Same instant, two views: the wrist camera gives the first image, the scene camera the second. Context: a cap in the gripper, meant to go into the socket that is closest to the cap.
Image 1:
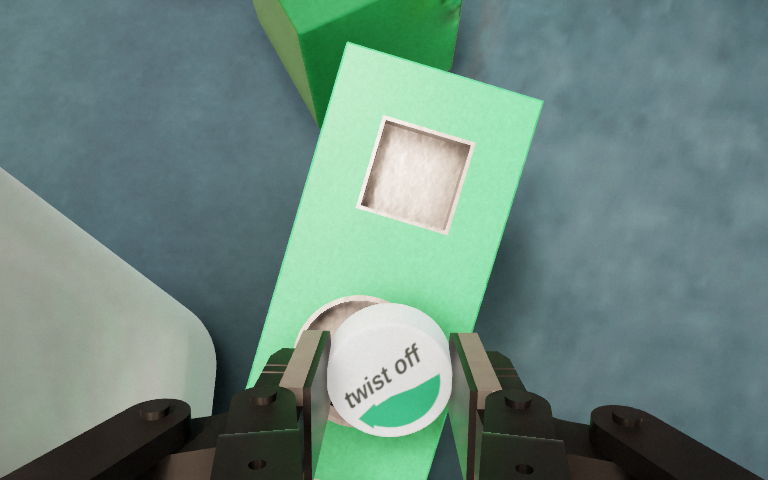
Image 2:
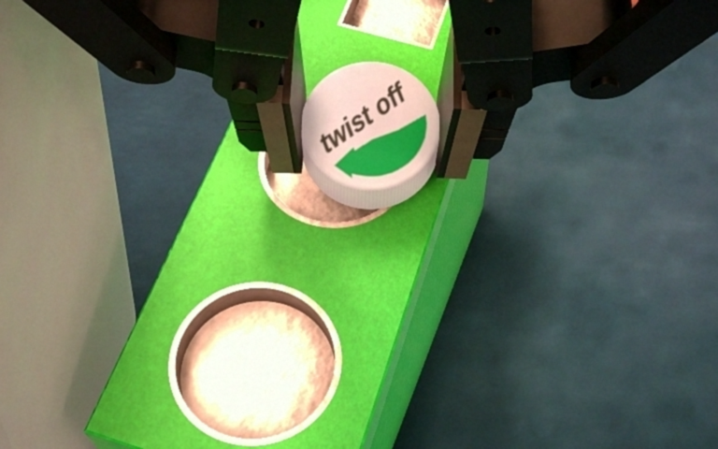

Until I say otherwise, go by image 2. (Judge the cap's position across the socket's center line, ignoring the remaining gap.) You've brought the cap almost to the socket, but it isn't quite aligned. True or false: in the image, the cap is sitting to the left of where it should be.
False
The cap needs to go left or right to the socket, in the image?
Left
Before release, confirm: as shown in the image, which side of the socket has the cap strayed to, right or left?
Right
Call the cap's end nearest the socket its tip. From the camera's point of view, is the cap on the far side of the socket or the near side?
The far side
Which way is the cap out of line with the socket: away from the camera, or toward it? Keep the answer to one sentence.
It is out of line away from the camera.
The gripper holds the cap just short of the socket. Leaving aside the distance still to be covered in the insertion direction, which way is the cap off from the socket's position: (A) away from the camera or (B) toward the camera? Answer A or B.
A
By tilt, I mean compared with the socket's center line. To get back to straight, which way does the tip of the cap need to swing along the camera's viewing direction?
Toward the camera
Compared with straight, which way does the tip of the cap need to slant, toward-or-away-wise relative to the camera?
Toward the camera
